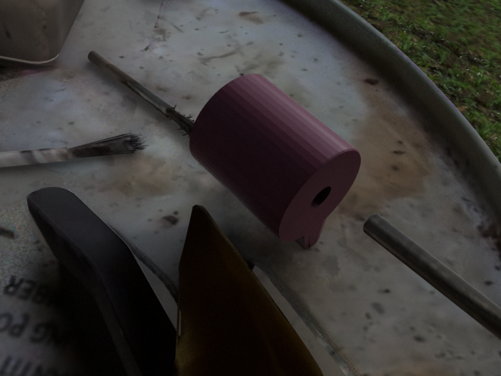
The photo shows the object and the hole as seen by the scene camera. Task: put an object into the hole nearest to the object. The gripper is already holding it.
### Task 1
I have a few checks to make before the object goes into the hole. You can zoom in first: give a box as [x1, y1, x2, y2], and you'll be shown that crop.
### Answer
[290, 140, 450, 300]
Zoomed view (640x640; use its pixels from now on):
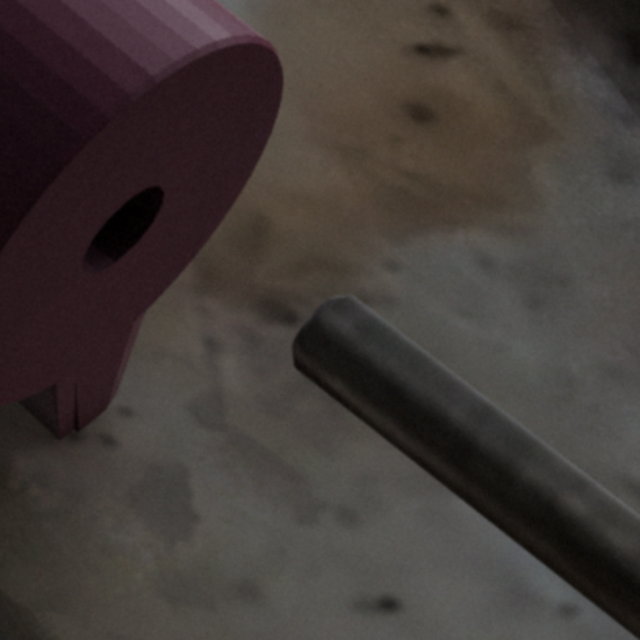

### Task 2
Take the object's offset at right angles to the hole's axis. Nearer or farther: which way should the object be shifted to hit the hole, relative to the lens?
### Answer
Farther

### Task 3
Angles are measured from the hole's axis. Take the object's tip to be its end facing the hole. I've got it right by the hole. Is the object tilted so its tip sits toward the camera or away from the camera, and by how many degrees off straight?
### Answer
Tip toward the camera, 3°

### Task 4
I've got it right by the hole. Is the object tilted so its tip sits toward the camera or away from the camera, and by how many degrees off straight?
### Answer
Tip toward the camera, 3°

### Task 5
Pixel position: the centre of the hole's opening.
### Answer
(123,230)

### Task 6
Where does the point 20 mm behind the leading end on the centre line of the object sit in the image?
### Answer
(509,485)

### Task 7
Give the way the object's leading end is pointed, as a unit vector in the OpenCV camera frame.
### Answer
[-0.69, -0.61, 0.38]

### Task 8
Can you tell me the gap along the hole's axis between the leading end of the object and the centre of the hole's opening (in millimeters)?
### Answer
20

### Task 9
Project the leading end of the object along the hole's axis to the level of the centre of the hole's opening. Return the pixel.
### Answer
(138,175)
